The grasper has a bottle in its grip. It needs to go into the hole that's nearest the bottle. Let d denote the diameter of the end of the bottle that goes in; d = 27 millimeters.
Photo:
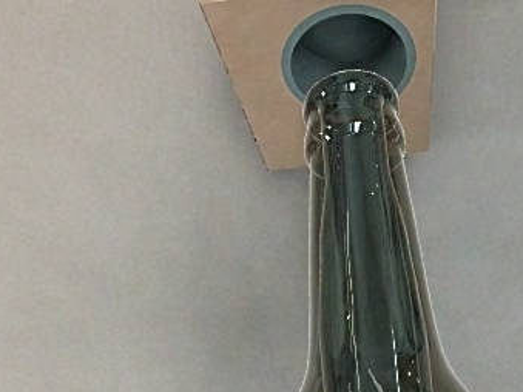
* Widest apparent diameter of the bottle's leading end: 95 px
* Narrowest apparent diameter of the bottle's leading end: 65 px
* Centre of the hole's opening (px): (349, 66)

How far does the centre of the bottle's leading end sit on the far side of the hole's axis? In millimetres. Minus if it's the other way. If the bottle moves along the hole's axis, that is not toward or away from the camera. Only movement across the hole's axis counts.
6.6

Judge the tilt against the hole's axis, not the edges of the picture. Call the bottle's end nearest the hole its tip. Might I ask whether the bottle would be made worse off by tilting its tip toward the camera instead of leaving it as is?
Yes
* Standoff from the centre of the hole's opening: 4.4 mm

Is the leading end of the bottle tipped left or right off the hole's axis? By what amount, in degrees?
1 deg left

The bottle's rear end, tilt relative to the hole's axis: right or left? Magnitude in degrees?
1 deg right
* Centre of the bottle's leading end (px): (350, 101)
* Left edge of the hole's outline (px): (291, 72)
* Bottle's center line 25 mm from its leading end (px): (359, 192)
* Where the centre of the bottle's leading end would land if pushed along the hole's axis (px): (349, 86)
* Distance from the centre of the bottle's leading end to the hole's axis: 6.6 mm
